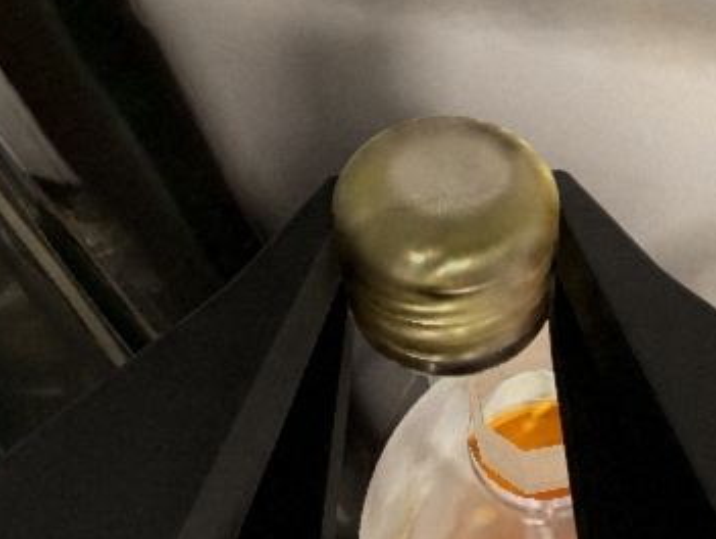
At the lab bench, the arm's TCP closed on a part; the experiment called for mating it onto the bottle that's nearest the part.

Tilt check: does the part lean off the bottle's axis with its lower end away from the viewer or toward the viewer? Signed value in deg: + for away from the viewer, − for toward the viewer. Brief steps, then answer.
Lower end at (450, 276)
10 mm back along its center line: (450, 235)
If it were straight, that would be at (441, 235)
The difference has a component of 1.7 px toward the viewer
At about 6.51 px/mm, that's 1.7 / 6.51 = 0.3 mm
Its back end leans asin(0.3 / 10) = 2° that way, so its lower end points away from the viewer
Answer: +2
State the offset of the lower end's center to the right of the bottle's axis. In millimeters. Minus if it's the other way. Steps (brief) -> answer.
Lower end at (450, 276), bottle at (536, 385)
Gap along the axis ≈ 29.9 mm
Pushed straight on, it lands at (471, 373)
Its miss has a component of 62.4 px to the left
Scale that way ≈ 6.19 px/mm
Offset = 62.4 / 6.19 = 10.1 mm
Answer: -10.1
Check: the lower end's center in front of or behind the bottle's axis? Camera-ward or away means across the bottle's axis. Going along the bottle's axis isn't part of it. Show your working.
Lower end at (450, 276), bottle at (536, 385)
Gap along the axis ≈ 29.9 mm
Pushed straight on, it lands at (471, 373)
Its miss has a component of 21.7 px away from the viewer
Scale that way ≈ 5.97 px/mm
Offset = 21.7 / 5.97 = 3.6 mm
Answer: behind
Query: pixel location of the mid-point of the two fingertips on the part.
(448, 205)
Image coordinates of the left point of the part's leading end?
(345, 287)
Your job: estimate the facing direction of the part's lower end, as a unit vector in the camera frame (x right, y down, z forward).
[-0.01, 0.69, 0.72]
